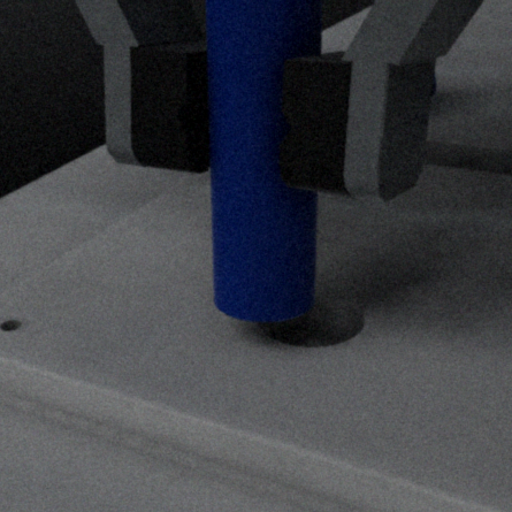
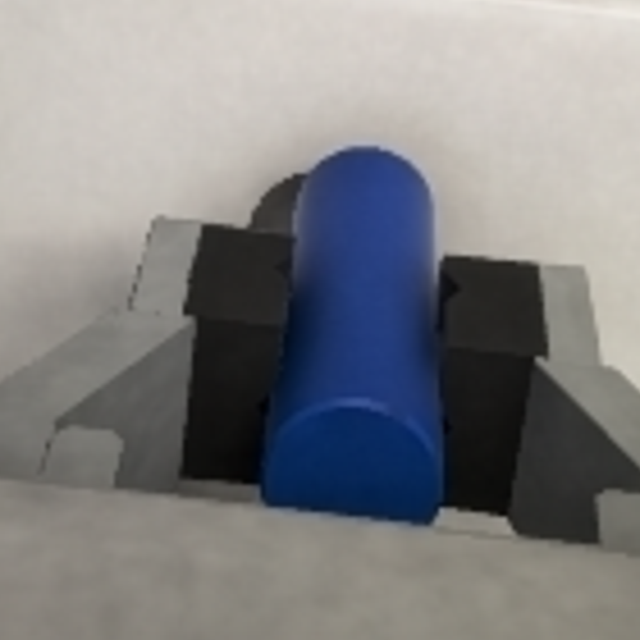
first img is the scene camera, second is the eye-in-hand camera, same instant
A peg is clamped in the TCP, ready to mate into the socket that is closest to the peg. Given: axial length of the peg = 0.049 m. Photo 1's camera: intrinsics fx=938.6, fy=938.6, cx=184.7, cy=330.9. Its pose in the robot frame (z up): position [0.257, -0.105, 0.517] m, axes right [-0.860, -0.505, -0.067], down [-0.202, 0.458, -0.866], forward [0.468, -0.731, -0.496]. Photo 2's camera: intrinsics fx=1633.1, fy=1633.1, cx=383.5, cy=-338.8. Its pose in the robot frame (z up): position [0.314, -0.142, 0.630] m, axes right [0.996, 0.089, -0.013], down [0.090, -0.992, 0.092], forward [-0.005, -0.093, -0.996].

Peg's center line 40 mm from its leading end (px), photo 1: (264, 43)
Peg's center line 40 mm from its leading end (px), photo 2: (354, 422)
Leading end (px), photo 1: (264, 302)
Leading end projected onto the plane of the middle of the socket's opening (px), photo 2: (366, 189)

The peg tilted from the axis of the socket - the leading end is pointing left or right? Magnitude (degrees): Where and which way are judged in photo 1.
Left, 1.3°
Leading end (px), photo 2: (364, 209)
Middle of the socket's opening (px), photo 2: (318, 242)
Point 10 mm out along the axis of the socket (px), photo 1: (311, 265)

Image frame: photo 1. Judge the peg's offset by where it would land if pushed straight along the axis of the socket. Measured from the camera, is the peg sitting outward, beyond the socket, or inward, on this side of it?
Inward

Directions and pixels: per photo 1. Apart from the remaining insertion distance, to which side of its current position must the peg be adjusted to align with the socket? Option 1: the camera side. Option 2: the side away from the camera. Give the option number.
2
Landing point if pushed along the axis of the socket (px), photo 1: (265, 332)

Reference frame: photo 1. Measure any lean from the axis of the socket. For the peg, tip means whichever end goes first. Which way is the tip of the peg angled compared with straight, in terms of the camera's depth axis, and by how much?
Toward the camera, 3.6°

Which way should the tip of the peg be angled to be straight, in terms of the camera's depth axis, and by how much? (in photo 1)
Away from the camera, 3.6°
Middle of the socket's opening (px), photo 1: (311, 319)
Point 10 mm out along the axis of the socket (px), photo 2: (314, 281)
